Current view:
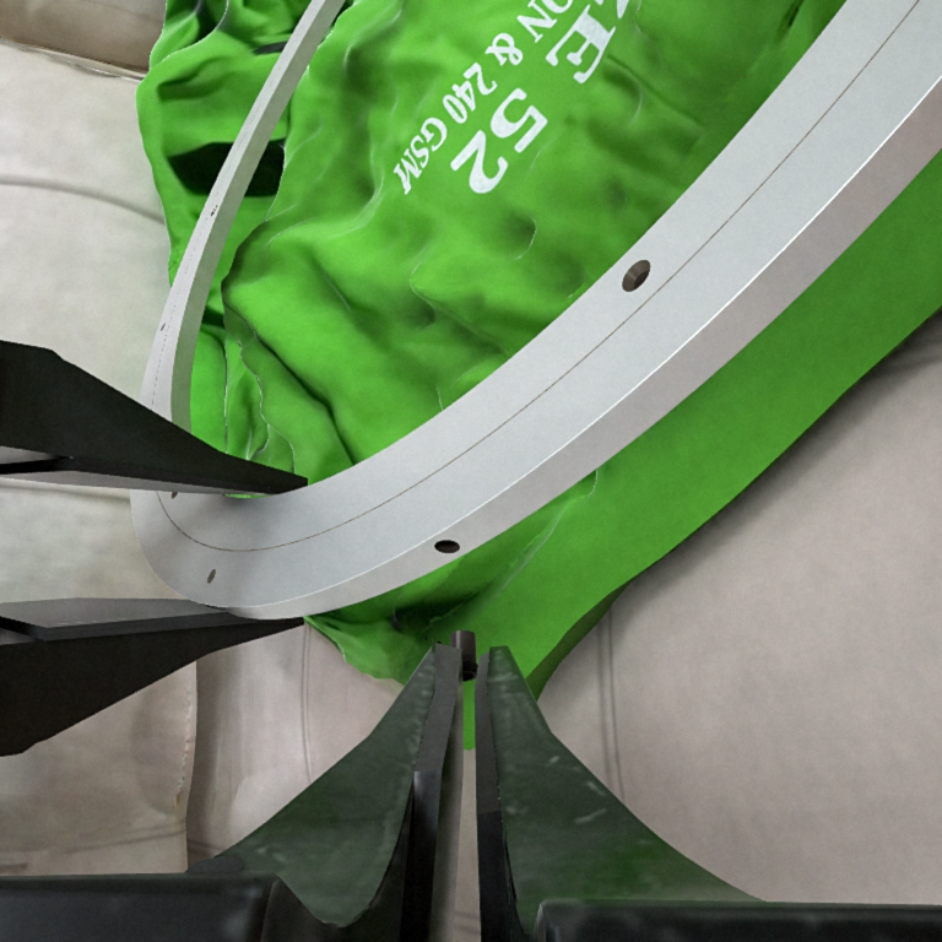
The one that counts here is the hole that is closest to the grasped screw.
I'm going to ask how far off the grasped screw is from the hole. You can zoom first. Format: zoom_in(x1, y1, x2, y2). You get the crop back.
zoom_in(330, 530, 520, 720)
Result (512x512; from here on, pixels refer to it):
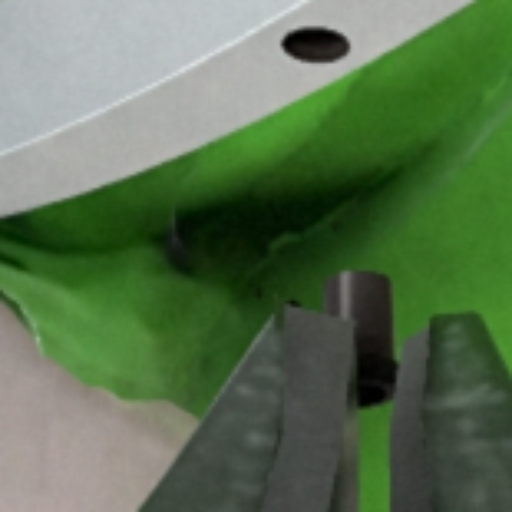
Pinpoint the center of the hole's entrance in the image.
(316, 45)
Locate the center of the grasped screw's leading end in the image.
(358, 286)
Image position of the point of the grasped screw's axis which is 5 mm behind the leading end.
(361, 362)
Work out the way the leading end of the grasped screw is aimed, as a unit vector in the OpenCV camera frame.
[-0.04, -0.81, 0.59]
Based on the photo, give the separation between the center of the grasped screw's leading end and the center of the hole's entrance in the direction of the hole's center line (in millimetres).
16 mm
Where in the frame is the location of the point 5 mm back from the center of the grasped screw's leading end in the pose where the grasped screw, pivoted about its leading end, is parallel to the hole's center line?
(354, 362)
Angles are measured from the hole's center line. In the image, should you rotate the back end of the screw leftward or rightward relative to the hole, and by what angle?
Leftward, 5°
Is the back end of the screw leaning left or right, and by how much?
Right, 5°
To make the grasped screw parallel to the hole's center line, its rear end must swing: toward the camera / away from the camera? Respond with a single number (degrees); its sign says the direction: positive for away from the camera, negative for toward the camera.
0
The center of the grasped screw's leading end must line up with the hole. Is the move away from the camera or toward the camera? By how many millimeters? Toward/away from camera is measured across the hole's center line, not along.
toward, 1 mm
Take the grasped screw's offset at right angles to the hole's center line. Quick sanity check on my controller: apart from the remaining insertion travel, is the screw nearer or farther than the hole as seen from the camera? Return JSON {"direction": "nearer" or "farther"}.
{"direction": "farther"}
